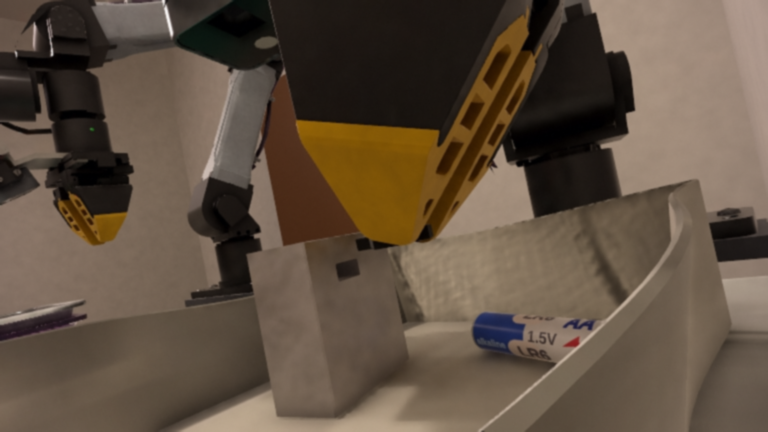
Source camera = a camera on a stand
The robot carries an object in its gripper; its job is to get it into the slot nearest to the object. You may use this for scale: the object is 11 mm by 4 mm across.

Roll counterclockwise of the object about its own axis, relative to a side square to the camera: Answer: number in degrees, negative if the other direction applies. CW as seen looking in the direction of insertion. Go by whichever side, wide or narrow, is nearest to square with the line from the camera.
6

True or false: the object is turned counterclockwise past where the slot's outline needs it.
True

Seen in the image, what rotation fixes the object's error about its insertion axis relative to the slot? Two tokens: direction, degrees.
clockwise 4

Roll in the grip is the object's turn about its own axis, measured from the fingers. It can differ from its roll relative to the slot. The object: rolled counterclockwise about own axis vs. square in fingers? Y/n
Yes
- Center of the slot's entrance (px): (348, 269)
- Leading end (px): (359, 244)
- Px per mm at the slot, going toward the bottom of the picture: 3.2
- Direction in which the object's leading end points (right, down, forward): [-0.87, 0.19, 0.46]
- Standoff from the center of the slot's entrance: 5 mm
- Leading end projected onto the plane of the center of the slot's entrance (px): (345, 246)
